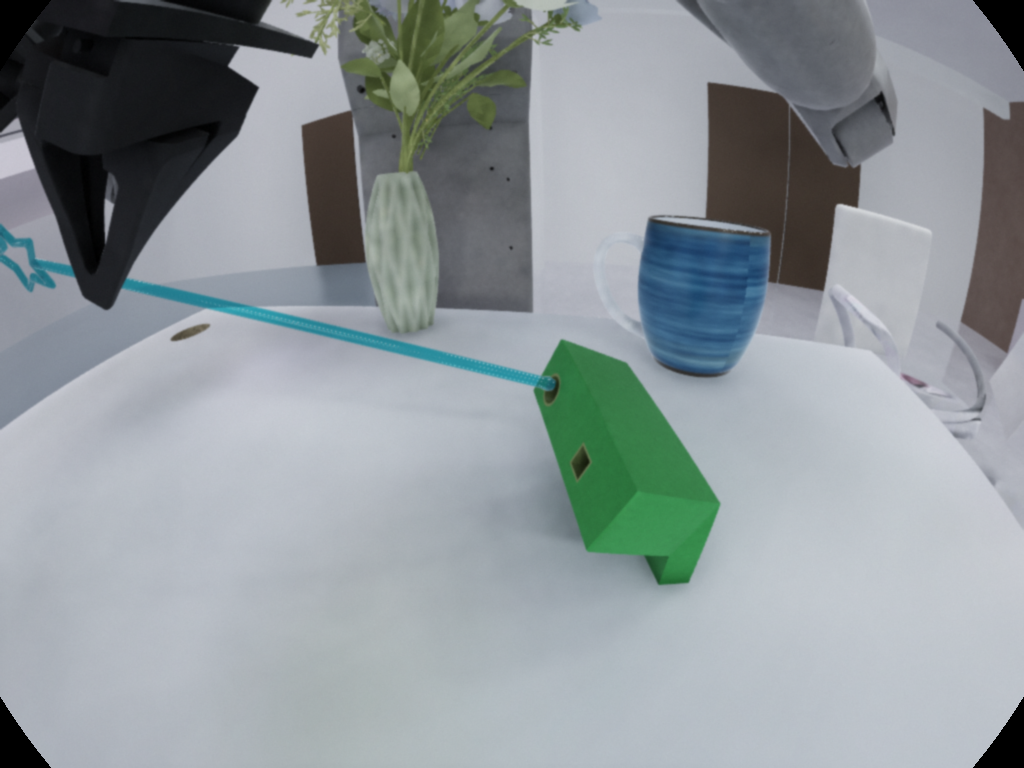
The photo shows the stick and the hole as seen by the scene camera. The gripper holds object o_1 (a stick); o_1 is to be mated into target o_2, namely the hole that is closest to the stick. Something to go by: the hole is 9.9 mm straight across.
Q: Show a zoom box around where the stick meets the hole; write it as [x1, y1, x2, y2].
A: [470, 320, 590, 440]
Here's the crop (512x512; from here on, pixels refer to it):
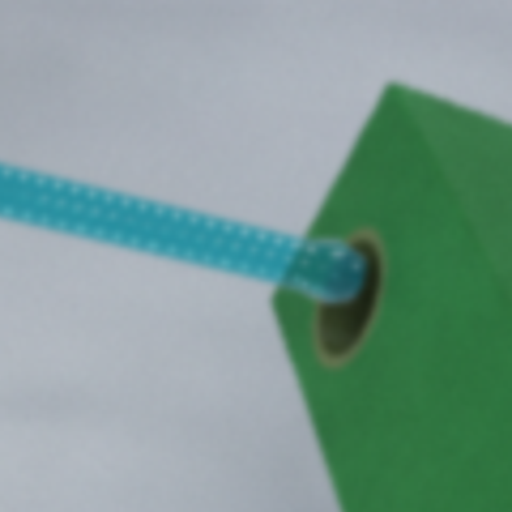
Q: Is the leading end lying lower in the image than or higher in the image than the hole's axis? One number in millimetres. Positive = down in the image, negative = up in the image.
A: -1.8
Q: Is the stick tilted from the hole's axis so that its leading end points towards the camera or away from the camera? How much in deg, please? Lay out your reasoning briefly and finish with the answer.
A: If it were straight, the stick would be seen about 64° from end-on
It's seen about 66° from end-on
Its tail end leans 66 - 64 = 2° away from the camera, so its leading end points towards the camera
Answer: towards, 2°
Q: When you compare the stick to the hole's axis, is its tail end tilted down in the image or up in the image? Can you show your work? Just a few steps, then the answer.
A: Leading end at [360, 278]
20 mm back along its center line: [126, 221]
If it were straight, that would be at [132, 209]
The difference has a component of 13.1 px down in the image
At about 13.17 px/mm, that's 13.1 / 13.17 = 1.0 mm
Its tail end leans asin(1.0 / 20) = 3° that way, so its leading end points up in the image
Answer: down
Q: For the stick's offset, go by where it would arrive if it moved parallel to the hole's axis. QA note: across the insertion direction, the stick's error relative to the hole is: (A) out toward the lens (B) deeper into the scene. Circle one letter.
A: A
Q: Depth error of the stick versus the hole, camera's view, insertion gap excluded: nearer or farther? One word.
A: nearer
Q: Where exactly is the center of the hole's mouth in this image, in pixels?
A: [348, 297]
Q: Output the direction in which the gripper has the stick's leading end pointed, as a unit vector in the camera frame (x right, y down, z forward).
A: [0.92, 0.22, 0.31]
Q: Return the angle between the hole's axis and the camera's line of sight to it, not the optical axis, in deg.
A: 65°
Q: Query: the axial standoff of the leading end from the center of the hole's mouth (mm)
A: 0.8 mm
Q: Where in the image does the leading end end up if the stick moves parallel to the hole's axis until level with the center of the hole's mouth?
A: [368, 280]
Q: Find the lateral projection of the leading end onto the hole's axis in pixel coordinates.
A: [340, 295]
